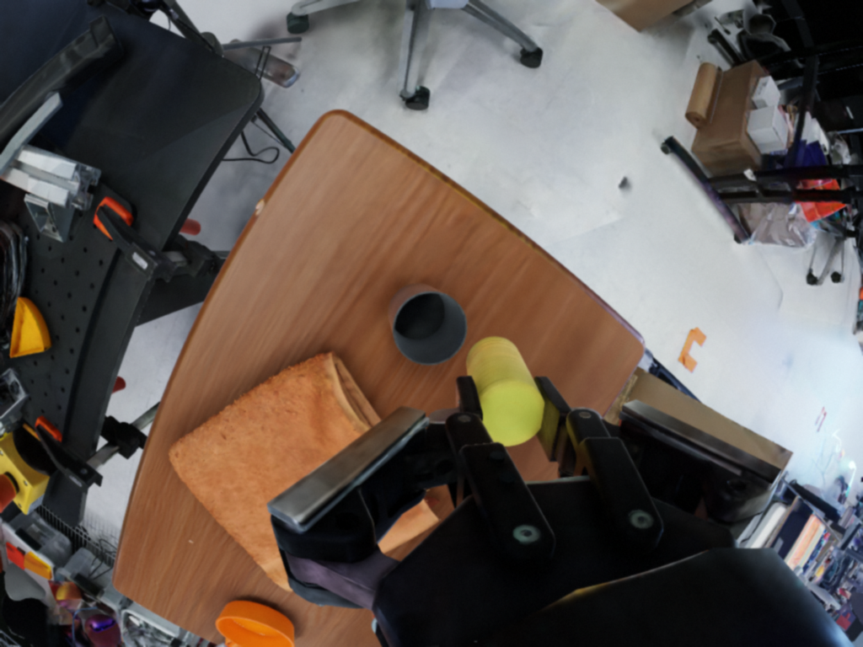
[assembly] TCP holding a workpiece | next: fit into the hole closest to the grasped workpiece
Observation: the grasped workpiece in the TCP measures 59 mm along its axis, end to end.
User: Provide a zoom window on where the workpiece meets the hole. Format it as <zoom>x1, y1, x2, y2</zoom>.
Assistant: <zoom>330, 280, 590, 540</zoom>
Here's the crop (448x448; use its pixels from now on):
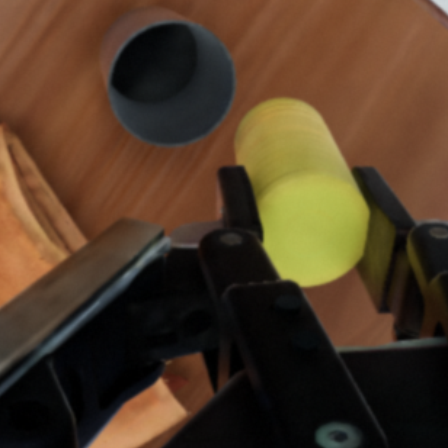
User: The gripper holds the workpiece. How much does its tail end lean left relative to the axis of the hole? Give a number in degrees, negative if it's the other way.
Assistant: +11
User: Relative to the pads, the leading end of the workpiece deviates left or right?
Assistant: Right
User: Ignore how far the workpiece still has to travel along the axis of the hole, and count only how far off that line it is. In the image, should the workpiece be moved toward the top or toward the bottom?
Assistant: Top
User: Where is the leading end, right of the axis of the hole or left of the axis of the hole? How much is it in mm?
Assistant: Right, 30.1 mm
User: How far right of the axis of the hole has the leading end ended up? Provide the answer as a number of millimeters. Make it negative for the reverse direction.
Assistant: +30.1
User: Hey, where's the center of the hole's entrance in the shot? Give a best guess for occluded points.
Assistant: (173, 84)
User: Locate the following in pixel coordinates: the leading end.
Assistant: (281, 142)
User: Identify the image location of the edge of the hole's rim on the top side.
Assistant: (172, 23)
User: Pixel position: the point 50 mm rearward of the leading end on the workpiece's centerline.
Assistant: (304, 216)
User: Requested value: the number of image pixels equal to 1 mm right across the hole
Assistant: 3.0
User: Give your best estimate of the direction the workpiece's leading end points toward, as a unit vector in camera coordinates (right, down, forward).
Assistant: [0.04, -0.26, 0.96]
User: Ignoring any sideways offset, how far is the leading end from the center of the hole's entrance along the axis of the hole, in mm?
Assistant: Hard to tell when looking along the axis: about 8 to 31 mm. A look from the side would settle it.
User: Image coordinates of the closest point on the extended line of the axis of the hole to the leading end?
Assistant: (186, 102)
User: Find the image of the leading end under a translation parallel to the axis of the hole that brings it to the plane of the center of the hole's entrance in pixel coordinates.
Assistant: (258, 121)
